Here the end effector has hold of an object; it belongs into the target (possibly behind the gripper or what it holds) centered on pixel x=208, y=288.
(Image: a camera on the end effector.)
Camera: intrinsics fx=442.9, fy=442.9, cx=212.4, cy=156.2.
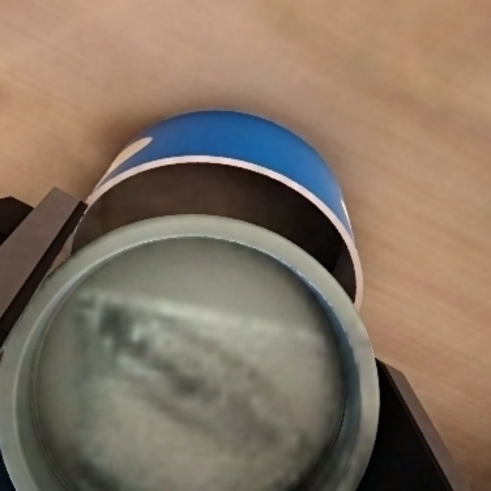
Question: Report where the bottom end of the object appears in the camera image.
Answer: (190, 381)
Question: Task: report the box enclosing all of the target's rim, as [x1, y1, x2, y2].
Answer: [69, 163, 355, 384]
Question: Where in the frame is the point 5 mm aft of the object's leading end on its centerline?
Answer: (190, 396)
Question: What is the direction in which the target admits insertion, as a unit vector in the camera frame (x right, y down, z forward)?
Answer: [0.12, -0.44, 0.89]
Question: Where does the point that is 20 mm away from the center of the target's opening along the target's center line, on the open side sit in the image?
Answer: (193, 372)
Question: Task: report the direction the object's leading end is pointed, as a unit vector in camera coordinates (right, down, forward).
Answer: [-0.05, -0.05, 1.00]
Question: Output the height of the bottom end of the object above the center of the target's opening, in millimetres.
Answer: 15 mm
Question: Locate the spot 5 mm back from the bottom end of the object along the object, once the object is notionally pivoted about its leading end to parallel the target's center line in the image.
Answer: (186, 406)
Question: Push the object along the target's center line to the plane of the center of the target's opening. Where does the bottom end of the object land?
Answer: (201, 321)
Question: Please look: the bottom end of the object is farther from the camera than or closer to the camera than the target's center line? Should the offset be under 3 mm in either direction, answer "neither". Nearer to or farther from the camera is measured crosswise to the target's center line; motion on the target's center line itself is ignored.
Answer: farther
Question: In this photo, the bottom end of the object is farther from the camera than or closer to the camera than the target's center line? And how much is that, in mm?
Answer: farther, 10 mm
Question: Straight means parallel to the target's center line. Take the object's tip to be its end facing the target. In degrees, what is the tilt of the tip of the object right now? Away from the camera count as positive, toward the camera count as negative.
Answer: +25°
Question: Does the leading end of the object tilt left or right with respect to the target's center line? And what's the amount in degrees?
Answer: left, 6 degrees
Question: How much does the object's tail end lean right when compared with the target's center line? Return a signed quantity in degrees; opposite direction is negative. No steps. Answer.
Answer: 6
